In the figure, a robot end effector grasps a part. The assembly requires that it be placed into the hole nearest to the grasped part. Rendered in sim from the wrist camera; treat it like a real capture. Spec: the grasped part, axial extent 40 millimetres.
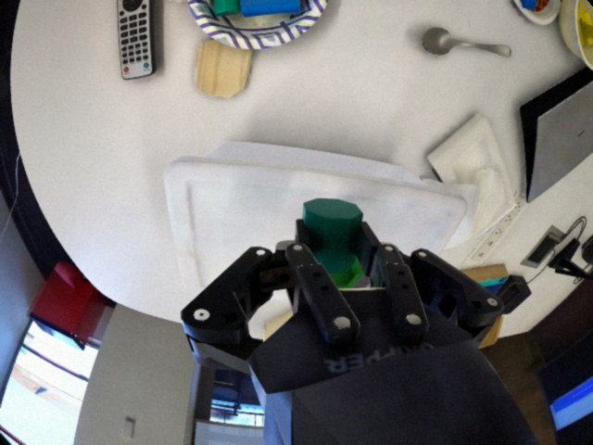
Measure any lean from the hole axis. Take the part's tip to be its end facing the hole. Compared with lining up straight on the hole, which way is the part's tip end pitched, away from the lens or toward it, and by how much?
Toward the lens, 15°
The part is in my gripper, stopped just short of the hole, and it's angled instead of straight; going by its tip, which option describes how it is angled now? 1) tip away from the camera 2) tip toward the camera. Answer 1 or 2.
2
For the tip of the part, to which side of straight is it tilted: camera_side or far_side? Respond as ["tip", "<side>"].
["tip", "camera_side"]
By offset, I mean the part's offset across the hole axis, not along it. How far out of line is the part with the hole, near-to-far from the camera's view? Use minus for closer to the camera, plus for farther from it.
-6 mm
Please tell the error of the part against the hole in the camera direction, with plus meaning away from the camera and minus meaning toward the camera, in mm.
-6 mm
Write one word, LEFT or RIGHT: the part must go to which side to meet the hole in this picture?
RIGHT
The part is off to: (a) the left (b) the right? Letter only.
a
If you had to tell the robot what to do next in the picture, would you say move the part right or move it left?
I'd say move it right.
